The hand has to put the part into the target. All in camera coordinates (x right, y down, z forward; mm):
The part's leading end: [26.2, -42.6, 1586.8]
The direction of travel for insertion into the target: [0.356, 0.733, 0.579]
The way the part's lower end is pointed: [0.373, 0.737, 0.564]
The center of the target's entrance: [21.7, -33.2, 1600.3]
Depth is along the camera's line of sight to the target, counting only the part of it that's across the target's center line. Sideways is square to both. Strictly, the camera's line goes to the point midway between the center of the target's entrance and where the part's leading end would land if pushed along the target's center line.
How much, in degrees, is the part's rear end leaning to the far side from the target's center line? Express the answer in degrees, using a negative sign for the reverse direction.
1.1
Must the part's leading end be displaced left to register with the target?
Yes
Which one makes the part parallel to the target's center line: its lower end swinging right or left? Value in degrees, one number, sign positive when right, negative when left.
-0.8
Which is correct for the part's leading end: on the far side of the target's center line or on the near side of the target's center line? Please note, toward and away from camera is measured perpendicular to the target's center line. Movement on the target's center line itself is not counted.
Near side
